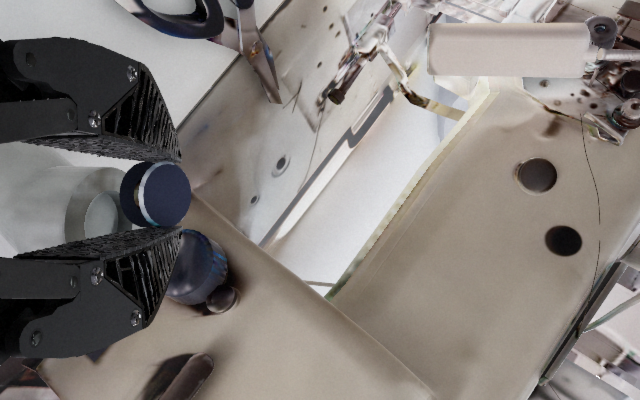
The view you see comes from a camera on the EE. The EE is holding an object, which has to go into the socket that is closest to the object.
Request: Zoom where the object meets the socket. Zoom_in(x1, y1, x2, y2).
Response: zoom_in(10, 90, 230, 310)
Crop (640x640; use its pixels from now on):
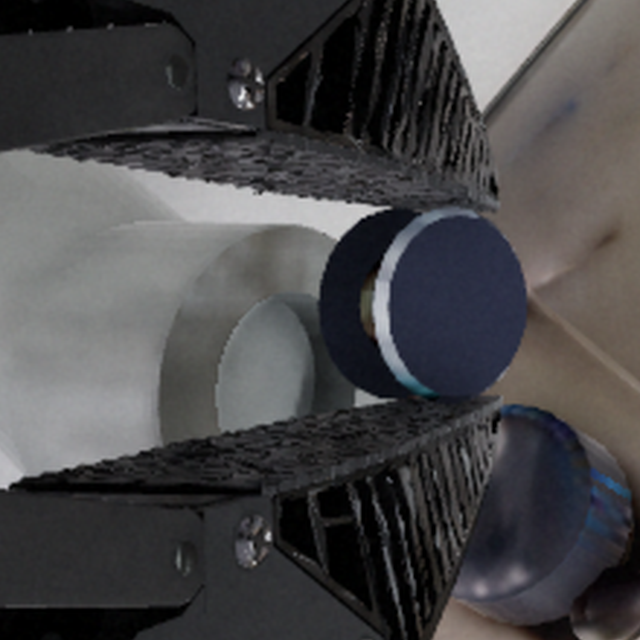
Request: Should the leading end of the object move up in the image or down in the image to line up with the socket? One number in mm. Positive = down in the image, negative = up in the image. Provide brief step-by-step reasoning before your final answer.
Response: Leading end at (393, 303), socket at (290, 387)
Gap along the axis ≈ 18.8 mm
Pushed straight in, it lands at (283, 299)
Its miss has a component of 87.3 px up in the image
Scale that way ≈ 7.13 px/mm
Offset = 87.3 / 7.13 = 12.2 mm
=> 12.2
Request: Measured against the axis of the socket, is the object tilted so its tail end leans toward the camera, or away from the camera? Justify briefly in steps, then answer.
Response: Leading end at (393, 303)
10 mm back along its center line: (444, 305)
If it were straight, that would be at (455, 306)
The difference has a component of 9.5 px toward the camera
At about 4.82 px/mm, that's 9.5 / 4.82 = 2.0 mm
Its tail end leans asin(2.0 / 10) = 12° that way, so its leading end points away from the camera
=> Toward
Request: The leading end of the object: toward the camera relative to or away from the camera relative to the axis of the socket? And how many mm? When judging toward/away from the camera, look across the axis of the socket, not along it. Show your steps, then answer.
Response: Leading end at (393, 303), socket at (290, 387)
Gap along the axis ≈ 18.8 mm
Pushed straight in, it lands at (283, 299)
Its miss has a component of 13.6 px toward the camera
Scale that way ≈ 5.29 px/mm
Offset = 13.6 / 5.29 = 2.6 mm
=> 2.6 mm toward
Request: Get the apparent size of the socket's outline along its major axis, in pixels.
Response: 194
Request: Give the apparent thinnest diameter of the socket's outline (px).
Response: 140
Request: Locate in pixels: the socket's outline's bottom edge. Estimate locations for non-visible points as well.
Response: (284, 484)
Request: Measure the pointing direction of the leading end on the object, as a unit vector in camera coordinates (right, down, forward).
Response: [-0.85, -0.03, 0.52]
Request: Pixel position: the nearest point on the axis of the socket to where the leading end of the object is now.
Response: (400, 394)
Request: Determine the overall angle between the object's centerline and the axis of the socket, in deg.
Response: 11
